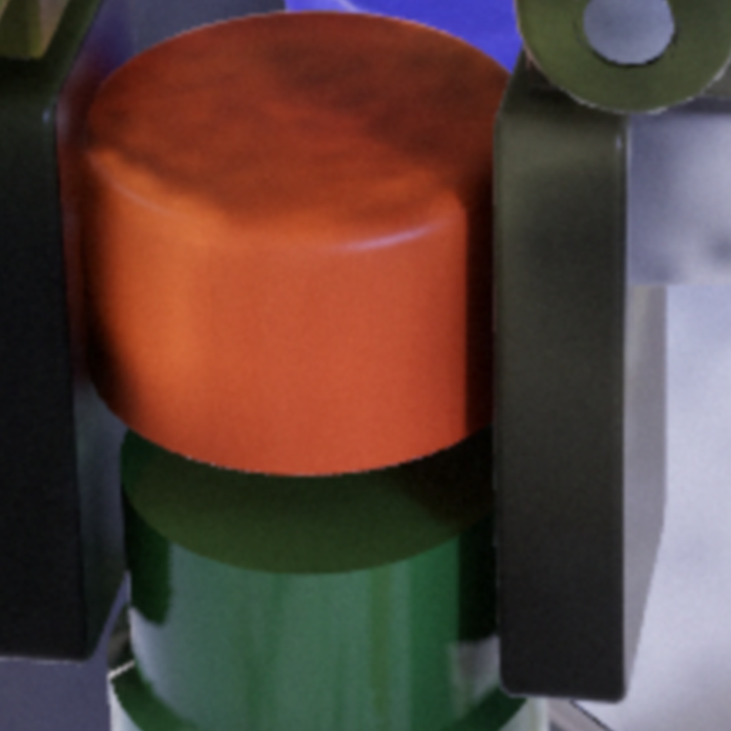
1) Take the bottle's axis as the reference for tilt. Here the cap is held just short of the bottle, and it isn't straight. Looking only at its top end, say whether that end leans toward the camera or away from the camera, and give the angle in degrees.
Away from the camera, 2°
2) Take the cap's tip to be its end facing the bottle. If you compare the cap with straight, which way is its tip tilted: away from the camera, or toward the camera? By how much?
Toward the camera, 2 degrees
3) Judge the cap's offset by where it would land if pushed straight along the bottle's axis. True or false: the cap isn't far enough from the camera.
False
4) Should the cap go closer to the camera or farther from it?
Closer
